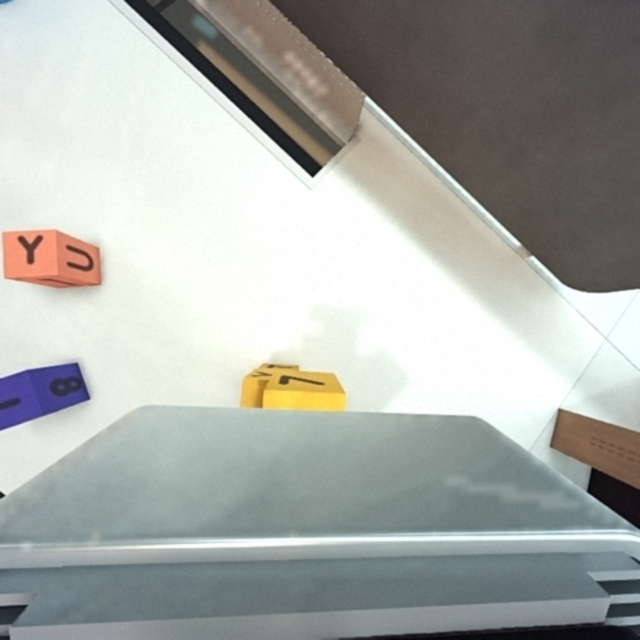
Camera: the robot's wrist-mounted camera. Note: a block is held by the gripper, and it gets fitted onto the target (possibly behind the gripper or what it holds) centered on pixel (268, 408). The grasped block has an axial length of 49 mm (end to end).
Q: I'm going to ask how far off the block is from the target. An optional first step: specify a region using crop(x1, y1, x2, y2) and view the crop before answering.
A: crop(220, 320, 410, 510)
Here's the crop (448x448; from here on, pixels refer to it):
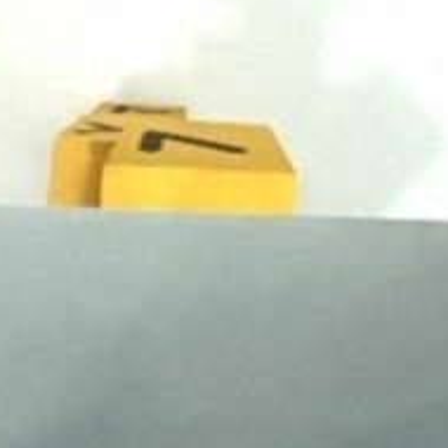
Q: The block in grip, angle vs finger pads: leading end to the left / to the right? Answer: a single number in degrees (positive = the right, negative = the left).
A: 1
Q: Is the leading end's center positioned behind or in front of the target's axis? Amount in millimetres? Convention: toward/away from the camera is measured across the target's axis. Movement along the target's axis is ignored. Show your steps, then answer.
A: Leading end at (195, 190), target at (113, 207)
Gap along the axis ≈ 17.3 mm
Pushed straight on, it lands at (194, 175)
Its miss has a component of 44.2 px toward the viewer
Scale that way ≈ 2.68 px/mm
Offset = 44.2 / 2.68 = 16.5 mm
Answer: in front, 16.5 mm
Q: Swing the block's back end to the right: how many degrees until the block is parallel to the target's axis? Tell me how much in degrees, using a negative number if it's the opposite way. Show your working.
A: Leading end at (195, 190)
10 mm back along its center line: (195, 202)
If it were straight, that would be at (196, 200)
The difference has a component of 0.4 px to the left
At about 3.01 px/mm, that's 0.4 / 3.01 = 0.1 mm
Its back end leans asin(0.1 / 10) = 1° that way, so its leading end points to the right
Answer: 1
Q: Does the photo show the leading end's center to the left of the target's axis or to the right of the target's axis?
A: right
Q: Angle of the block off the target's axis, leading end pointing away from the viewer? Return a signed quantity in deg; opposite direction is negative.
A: -3
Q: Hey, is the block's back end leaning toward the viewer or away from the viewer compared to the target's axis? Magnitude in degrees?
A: away, 3°
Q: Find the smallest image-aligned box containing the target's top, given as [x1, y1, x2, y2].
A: [38, 136, 185, 277]
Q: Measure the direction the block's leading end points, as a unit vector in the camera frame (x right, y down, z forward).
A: [-0.08, 0.00, 1.00]
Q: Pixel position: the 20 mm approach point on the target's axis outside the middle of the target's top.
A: (104, 229)
